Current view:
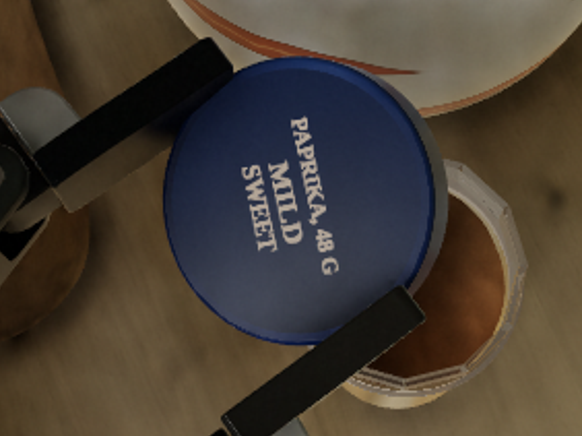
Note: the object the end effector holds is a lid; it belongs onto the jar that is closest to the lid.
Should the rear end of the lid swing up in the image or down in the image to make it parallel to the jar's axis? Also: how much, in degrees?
14° up
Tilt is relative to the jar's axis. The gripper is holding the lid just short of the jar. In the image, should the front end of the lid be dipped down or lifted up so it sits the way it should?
down
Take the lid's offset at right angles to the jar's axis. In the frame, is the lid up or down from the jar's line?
It's up from the line in the frame.
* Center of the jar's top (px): x=404, y=264
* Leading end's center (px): x=311, y=199
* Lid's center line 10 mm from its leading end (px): x=295, y=200
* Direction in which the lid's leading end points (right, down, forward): [0.36, -0.02, 0.93]
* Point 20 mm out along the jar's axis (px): x=405, y=243
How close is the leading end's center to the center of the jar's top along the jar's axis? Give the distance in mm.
Can't tell exactly when looking along the axis: probably 0 to 21 mm. A side view would settle it.
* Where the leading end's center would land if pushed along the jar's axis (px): x=314, y=210
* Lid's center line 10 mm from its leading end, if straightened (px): x=308, y=186
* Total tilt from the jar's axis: 19°
